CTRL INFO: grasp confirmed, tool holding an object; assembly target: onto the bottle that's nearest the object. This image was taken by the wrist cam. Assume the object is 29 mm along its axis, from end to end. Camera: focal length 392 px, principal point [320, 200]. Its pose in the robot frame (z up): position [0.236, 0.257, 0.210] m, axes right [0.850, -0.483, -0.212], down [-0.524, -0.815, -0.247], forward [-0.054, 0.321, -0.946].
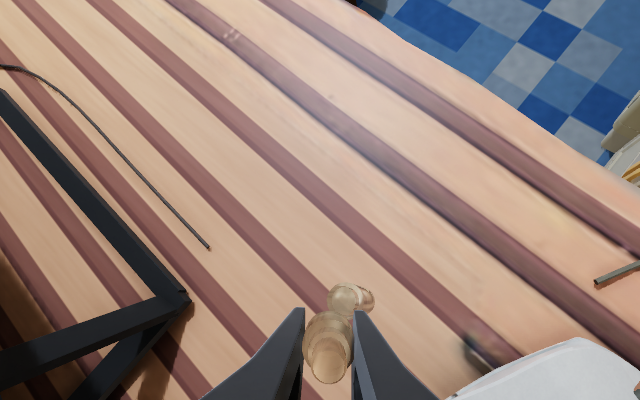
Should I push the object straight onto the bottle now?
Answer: Not yet. Swing the object's back end 11 deg to the left and 8 deg toward the top of the picture, pivoting on its leading end. Move the object 1.0 cm toward the top of the picture. Then push it straight on.

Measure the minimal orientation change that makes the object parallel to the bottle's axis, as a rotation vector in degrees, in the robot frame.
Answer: [-13, -5, 0]

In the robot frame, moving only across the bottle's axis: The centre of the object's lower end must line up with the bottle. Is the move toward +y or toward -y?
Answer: +y

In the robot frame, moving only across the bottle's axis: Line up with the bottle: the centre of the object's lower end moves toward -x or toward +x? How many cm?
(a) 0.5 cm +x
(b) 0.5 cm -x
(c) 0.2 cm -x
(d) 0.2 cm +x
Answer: a

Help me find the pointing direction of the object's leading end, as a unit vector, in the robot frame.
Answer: [-0.09, 0.22, -0.97]

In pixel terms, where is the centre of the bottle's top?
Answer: [341, 300]

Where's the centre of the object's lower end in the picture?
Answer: [329, 335]

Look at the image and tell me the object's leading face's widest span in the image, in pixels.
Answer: 50 px

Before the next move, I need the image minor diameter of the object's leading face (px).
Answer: 48 px

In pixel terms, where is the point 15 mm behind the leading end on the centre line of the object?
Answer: [328, 349]

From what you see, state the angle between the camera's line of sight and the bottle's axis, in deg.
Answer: 9 deg

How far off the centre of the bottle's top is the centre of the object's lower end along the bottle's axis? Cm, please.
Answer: Unclear when looking along the axis: probably 1.1 to 2.6 cm. A side view would settle it.

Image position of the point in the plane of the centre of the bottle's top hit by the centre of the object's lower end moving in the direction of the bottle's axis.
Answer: [342, 329]

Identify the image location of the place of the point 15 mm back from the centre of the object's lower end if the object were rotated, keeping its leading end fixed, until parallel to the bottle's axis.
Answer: [317, 340]

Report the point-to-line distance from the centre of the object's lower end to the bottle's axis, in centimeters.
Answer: 1.0 cm
